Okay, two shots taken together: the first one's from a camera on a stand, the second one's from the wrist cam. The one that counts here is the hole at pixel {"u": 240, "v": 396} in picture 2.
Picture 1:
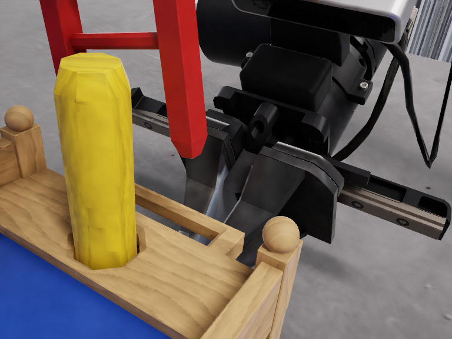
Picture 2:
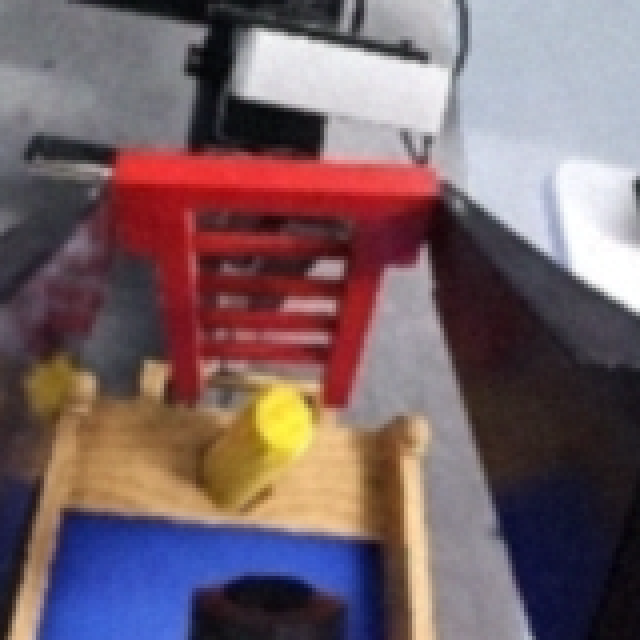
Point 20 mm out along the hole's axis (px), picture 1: (152,154)

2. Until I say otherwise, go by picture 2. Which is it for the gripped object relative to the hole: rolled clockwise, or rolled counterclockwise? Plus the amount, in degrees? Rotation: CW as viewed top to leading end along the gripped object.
0°
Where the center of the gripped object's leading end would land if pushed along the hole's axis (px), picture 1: (137,220)
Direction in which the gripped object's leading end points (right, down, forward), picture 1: [0.07, 0.92, 0.38]
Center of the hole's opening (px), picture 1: (152,206)
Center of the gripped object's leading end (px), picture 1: (135,147)

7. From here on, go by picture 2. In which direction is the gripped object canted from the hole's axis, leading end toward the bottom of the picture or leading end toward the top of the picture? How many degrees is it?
4° down

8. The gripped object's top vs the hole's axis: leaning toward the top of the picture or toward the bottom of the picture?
Up
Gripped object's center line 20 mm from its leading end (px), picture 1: (123,76)
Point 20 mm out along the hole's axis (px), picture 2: (255,374)

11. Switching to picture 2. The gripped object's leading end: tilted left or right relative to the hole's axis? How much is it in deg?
13° right

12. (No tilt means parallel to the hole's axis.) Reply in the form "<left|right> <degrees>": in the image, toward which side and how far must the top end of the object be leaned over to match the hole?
right 13

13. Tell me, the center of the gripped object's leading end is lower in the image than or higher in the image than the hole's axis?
Lower
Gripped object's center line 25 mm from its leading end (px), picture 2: (264,358)
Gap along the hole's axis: 26.3 mm
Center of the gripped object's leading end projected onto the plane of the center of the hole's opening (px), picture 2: (240,425)
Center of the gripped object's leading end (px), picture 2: (261,398)
